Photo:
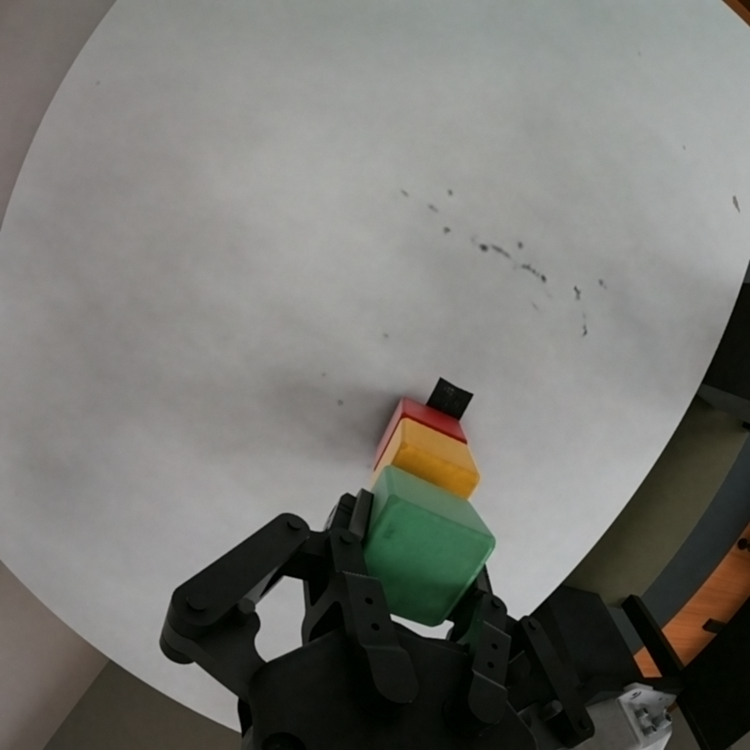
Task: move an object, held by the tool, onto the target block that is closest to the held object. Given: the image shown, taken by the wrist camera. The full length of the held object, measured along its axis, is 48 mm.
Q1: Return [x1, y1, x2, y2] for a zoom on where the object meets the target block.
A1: [300, 390, 540, 630]
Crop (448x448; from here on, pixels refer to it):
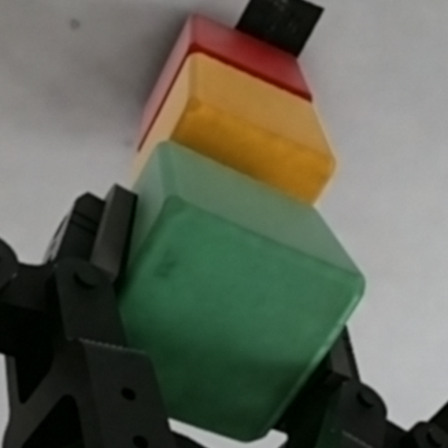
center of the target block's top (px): (229, 201)
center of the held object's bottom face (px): (198, 247)
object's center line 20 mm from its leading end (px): (205, 280)
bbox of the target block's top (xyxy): [120, 100, 340, 287]
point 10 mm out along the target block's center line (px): (230, 219)
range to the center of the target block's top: 20.7 cm
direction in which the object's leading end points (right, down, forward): [-0.01, -0.03, 1.00]
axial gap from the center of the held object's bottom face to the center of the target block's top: 0.0183 m
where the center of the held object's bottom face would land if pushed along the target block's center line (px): (198, 213)
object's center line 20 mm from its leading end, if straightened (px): (197, 291)
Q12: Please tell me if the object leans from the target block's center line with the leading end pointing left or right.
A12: left
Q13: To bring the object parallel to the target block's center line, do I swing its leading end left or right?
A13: right
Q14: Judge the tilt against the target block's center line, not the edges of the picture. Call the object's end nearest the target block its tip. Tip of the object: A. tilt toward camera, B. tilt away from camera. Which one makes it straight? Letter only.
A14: A
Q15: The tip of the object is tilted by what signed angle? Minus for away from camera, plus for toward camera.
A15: -8.9°
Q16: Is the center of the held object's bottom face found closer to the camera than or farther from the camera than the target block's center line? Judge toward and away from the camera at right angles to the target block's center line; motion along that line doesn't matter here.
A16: farther
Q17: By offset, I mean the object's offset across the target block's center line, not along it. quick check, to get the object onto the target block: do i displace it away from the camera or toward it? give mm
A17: toward the camera, 3.5 mm
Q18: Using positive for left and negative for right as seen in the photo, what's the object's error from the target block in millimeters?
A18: +8.9 mm
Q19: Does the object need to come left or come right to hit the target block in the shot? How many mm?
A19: Right, 8.9 mm
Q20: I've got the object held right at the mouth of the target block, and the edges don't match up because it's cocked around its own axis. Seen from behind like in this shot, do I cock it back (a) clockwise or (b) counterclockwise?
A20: b
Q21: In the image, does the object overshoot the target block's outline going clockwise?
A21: Yes.
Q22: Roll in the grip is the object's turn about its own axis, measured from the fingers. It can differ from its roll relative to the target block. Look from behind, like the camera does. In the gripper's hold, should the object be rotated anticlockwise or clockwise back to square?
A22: It should be rotated clockwise by 2.3 degrees.
